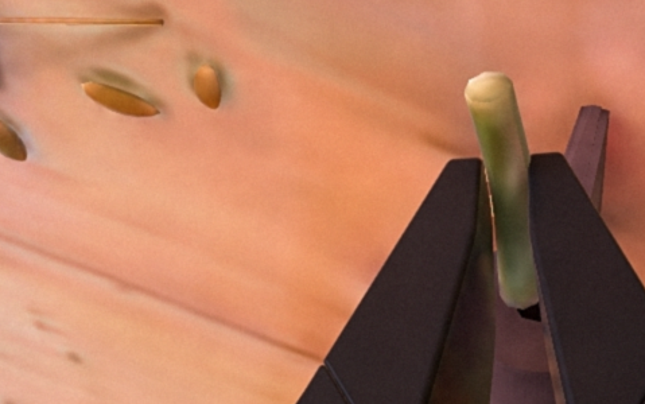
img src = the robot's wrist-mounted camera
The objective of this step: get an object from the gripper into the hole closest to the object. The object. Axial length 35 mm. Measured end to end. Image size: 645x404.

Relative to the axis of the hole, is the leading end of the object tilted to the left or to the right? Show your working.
Leading end at [520, 293]
30 mm back along its center line: [493, 117]
If it were straight, that would be at [524, 114]
The difference has a component of 30.8 px to the left
At about 8.96 px/mm, that's 30.8 / 8.96 = 3.4 mm
Its tail end leans asin(3.4 / 30) = 7° that way, so its leading end points to the right
Answer: right
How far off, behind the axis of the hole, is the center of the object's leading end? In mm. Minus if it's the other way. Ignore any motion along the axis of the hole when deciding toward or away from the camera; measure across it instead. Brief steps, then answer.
Leading end at [520, 293], hole at [538, 302]
Gap along the axis ≈ 6.6 mm
Pushed straight in, it lands at [520, 326]
Its miss has a component of 25.0 px toward the viewer
Scale that way ≈ 6.04 px/mm
Offset = 25.0 / 6.04 = 4.1 mm
Answer: -4.1
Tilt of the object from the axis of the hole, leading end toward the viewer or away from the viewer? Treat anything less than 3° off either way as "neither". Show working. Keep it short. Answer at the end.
Leading end at [520, 293]
30 mm back along its center line: [493, 117]
If it were straight, that would be at [524, 114]
The difference has a component of 2.9 px toward the viewer
At about 5.75 px/mm, that's 2.9 / 5.75 = 0.5 mm
Its tail end leans asin(0.5 / 30) = 1° that way, so its leading end points away from the viewer
Answer: neither
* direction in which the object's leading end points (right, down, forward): [0.15, 0.82, 0.55]
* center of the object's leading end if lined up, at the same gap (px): [540, 269]
